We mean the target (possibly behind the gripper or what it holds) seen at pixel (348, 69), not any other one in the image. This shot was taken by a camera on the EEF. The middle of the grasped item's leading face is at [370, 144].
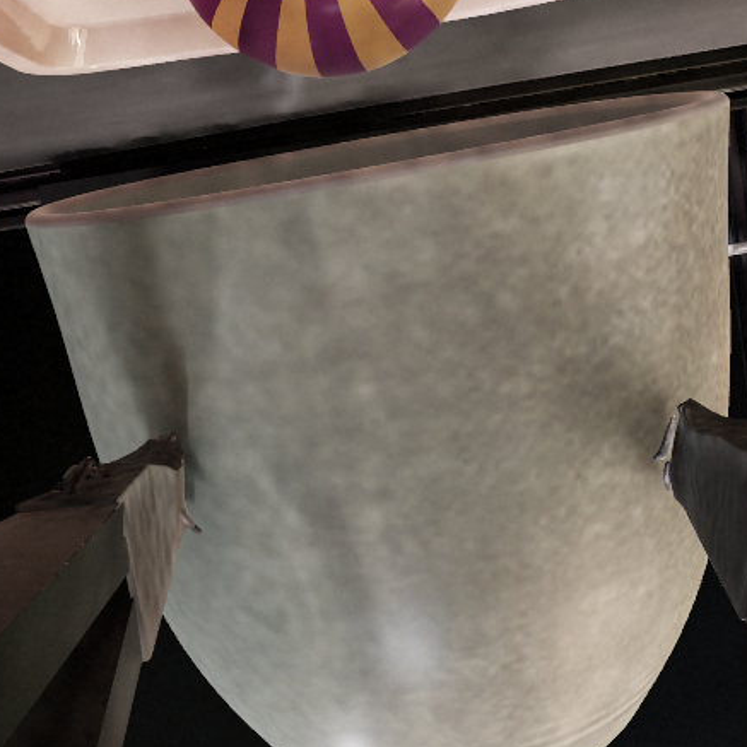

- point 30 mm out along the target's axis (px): [374, 233]
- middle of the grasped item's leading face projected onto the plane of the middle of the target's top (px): [358, 68]
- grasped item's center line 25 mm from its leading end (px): [391, 277]
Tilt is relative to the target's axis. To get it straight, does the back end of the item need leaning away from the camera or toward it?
Toward the camera
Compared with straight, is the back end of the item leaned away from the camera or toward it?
Away from the camera
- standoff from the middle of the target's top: 14 mm
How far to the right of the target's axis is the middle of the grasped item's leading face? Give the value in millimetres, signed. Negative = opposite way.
2
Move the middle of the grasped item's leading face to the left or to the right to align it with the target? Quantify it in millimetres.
2 mm left
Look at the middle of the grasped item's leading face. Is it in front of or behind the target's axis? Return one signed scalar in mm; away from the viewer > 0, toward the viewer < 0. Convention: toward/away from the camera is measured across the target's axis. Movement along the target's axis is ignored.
0
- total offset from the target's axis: 2 mm
